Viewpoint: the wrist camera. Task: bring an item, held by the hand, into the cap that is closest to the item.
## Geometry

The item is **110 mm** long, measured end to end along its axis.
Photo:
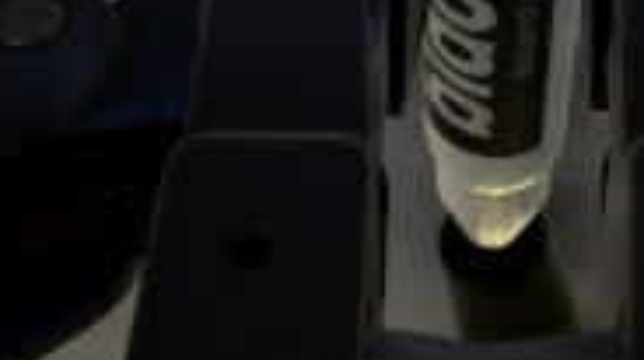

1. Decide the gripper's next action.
Tilt the item's rear end 10° left and 5° away from the camera, pivoting on its leading end. Shift the item 1 mm left and 2 mm away from the camera. Then slide it straight in.
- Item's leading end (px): (491, 219)
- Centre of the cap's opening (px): (492, 236)
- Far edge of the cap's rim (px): (479, 192)
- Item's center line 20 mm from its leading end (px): (495, 135)
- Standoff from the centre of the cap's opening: 7 mm
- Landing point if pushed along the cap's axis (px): (499, 246)
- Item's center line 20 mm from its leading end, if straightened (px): (464, 130)
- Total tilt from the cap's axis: 11°
